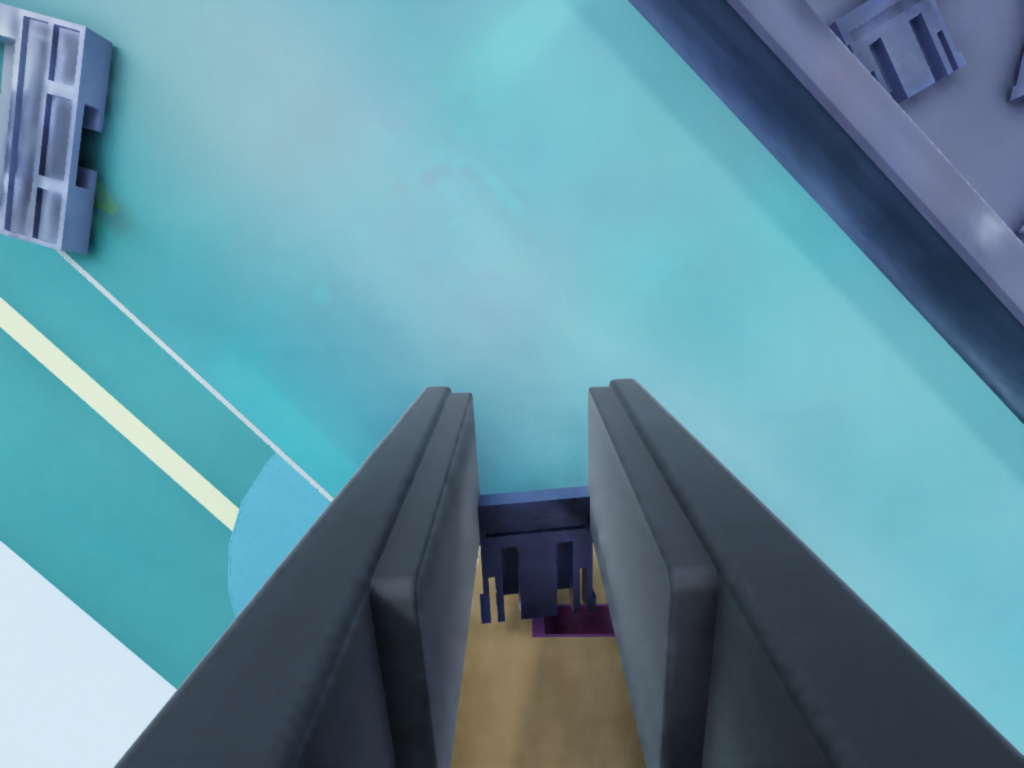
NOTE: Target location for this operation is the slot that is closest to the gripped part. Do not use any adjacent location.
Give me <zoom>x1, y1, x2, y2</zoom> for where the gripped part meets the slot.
<zoom>230, 188, 810, 768</zoom>
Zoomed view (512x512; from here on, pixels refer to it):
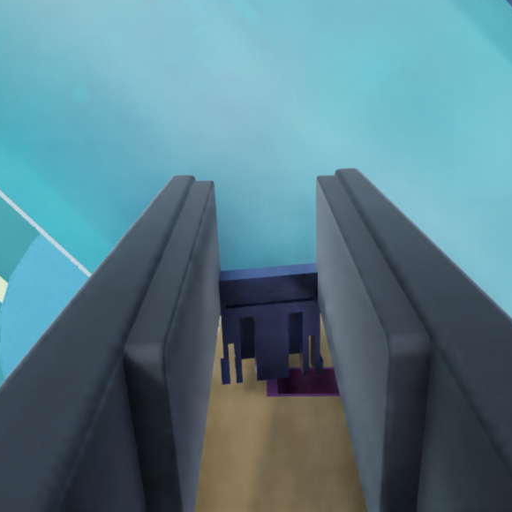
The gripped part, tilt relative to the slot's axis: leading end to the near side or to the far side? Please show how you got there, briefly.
If it were straight, the gripped part would be seen about 56° from end-on
It's seen about 49° from end-on
Its tail end leans 56 - 49 = 7° to the near side, so its leading end points to the far side
Answer: Far side
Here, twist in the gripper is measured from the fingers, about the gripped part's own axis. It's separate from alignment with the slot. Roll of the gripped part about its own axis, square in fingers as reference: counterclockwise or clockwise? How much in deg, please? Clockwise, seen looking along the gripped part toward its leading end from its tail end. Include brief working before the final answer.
Across its leading end, its midline runs from (221, 377) to (320, 367)
Square in the fingers, that would run from (221, 373) to (321, 371)
So it's rolled about 7° counterclockwise
Answer: 7° counterclockwise
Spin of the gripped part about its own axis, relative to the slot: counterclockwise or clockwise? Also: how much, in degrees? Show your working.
Across its leading end, its midline runs from (221, 377) to (320, 367)
Matched to the slot, that would run from (221, 372) to (322, 372)
So it's rolled about 8° counterclockwise
Answer: 8° counterclockwise
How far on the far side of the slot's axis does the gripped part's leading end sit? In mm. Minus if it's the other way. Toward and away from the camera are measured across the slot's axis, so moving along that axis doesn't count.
-4.4
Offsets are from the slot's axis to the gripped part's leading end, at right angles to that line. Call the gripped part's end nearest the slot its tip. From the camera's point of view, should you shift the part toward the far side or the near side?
The far side
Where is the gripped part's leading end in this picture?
(271, 372)
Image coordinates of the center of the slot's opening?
(336, 380)
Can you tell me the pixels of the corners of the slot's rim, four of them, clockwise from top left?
(276, 369), (389, 368), (401, 393), (278, 394)
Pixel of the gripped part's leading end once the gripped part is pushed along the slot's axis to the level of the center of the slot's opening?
(272, 392)
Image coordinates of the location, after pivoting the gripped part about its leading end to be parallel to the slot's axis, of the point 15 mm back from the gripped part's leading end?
(269, 295)
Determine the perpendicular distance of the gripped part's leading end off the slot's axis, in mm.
12.8
